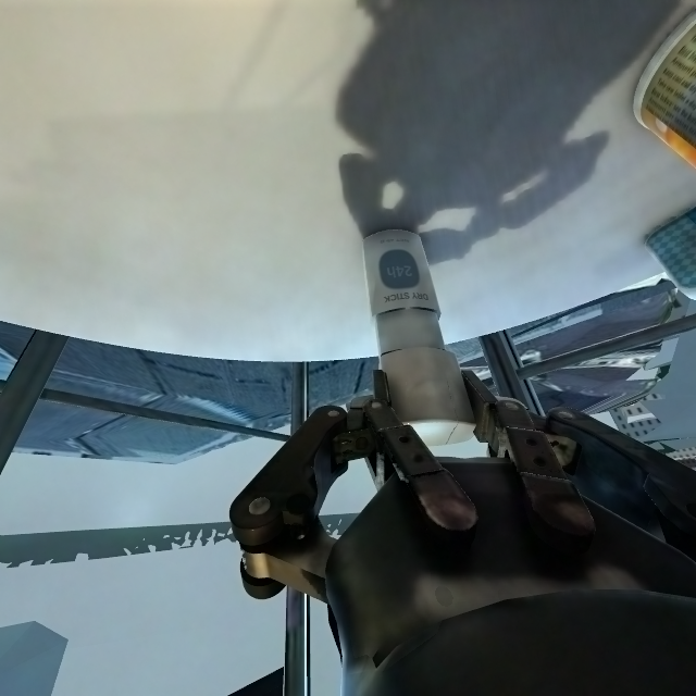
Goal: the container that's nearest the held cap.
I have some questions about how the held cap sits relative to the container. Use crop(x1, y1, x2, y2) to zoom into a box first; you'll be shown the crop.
crop(340, 310, 500, 470)
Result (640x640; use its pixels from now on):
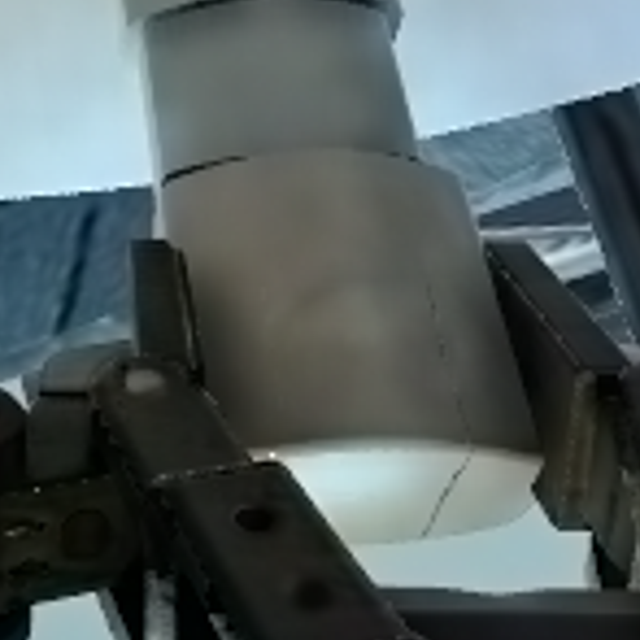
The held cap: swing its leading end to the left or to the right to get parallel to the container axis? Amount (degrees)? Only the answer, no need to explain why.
Left, 1 deg
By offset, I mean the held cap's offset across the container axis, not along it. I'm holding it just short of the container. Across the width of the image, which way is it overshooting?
To the right.
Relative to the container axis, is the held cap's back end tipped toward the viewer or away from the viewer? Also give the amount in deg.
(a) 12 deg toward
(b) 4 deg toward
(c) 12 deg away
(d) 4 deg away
a
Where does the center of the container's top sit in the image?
[287, 192]
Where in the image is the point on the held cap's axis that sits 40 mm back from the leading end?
[349, 461]
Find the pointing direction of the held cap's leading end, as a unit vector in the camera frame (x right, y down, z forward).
[0.01, -0.75, 0.66]
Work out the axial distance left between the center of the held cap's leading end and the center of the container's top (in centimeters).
0.41 cm
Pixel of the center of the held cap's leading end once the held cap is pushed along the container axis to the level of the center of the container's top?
[299, 190]
